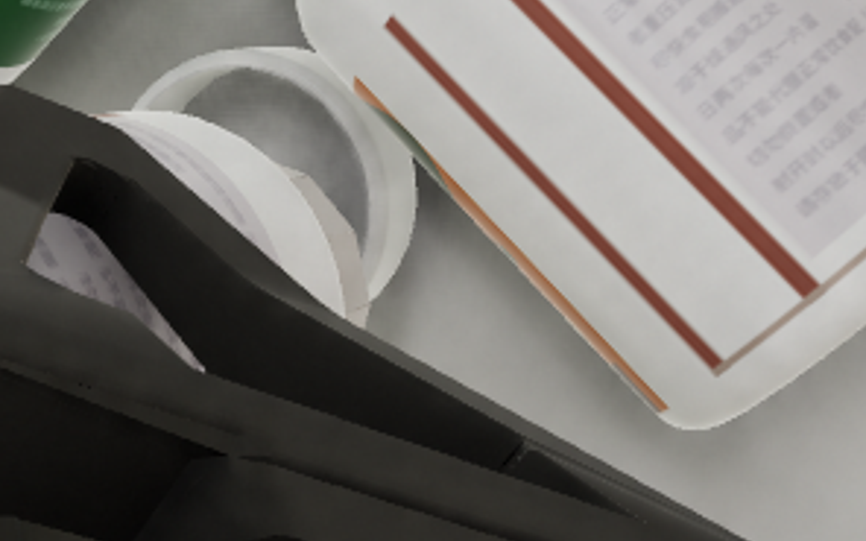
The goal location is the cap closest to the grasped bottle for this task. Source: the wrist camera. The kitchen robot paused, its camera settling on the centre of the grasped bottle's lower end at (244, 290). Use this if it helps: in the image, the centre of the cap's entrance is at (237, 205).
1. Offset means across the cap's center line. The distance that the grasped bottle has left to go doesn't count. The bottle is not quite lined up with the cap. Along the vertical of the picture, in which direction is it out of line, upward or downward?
Downward
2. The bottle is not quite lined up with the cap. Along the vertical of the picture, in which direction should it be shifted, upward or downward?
Upward
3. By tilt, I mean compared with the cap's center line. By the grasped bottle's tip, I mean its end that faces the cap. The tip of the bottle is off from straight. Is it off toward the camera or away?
toward
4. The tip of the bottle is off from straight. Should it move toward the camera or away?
away
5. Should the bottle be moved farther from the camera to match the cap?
Yes
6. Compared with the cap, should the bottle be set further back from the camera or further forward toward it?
Further back
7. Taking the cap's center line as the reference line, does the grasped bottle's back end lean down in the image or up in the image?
up
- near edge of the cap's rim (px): (357, 156)
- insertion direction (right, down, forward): [0.47, -0.20, 0.86]
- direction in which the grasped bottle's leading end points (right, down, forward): [0.55, -0.16, 0.82]
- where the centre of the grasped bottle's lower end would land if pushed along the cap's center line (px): (274, 276)
